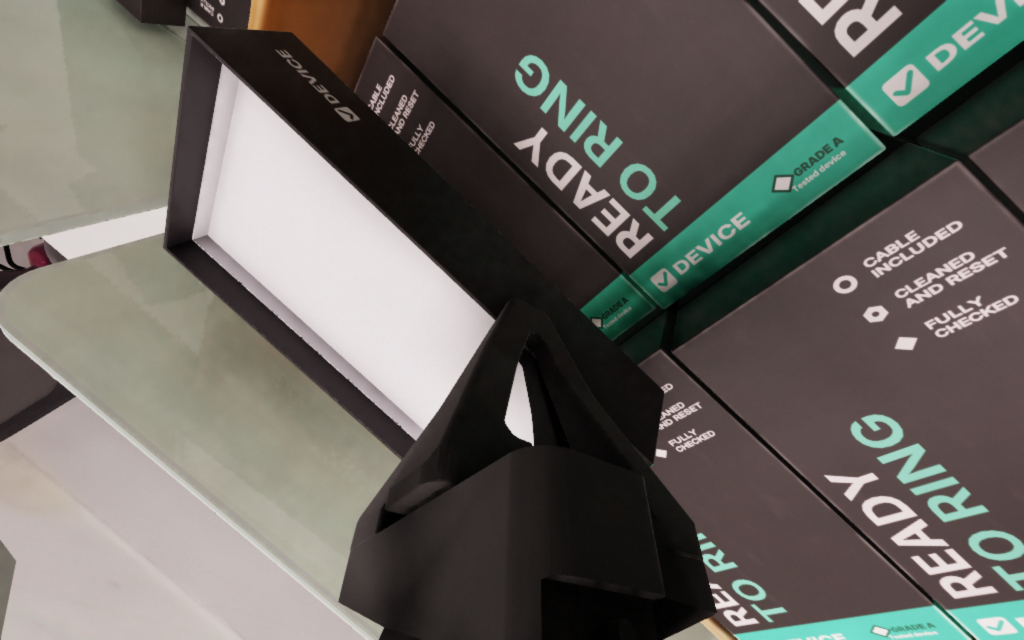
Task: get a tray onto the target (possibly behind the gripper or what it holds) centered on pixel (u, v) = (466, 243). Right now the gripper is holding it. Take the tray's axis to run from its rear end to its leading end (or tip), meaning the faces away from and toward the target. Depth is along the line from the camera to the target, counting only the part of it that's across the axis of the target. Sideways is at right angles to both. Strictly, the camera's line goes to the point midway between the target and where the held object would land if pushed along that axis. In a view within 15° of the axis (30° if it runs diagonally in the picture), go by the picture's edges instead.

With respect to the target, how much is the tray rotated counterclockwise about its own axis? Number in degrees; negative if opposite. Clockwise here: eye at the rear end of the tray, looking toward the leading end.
-1

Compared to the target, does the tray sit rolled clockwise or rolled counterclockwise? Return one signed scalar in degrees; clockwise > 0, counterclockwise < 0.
1
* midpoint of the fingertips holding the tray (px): (526,313)

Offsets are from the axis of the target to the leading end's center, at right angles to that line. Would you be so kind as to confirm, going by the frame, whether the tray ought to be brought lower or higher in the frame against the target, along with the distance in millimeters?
Higher, 9.7 mm

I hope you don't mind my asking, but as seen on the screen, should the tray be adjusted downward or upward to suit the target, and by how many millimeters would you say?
Upward, 9.7 mm
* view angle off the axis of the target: 35 deg

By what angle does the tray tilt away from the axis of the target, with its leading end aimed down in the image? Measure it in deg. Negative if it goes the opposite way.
-1
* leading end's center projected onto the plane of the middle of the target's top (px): (489,247)

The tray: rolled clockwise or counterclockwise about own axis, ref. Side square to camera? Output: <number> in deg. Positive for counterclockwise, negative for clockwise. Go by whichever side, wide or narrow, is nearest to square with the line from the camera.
9
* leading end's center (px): (426,295)
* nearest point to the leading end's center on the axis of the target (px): (398,289)

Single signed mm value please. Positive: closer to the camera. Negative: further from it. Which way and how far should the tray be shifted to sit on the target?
-11.5

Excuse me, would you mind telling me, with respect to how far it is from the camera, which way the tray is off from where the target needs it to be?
Too near the camera
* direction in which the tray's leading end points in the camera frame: [0.38, -0.49, 0.79]
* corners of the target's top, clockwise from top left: (374,33), (657,308), (534,399), (312,191)
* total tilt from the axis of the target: 1 deg
